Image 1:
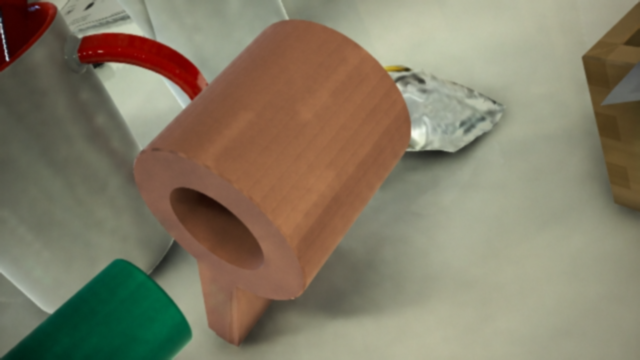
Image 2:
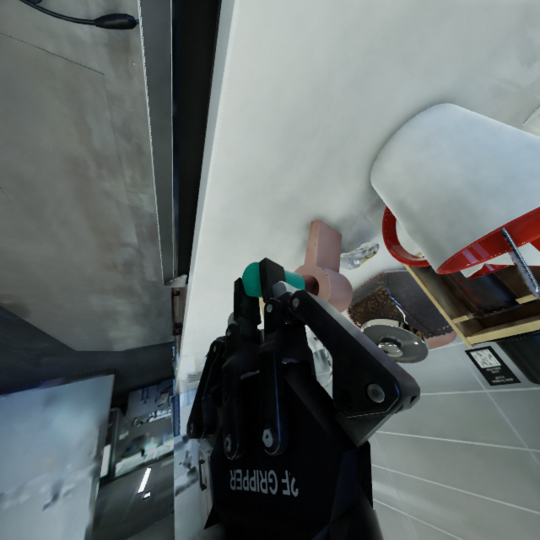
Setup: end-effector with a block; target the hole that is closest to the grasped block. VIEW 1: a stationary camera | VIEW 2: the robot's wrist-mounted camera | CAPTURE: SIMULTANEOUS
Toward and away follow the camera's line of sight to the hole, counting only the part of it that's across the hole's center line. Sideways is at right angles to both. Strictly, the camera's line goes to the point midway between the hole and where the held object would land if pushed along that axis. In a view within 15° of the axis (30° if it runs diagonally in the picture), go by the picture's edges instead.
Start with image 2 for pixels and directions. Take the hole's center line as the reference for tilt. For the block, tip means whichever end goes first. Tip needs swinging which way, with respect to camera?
Toward the camera.
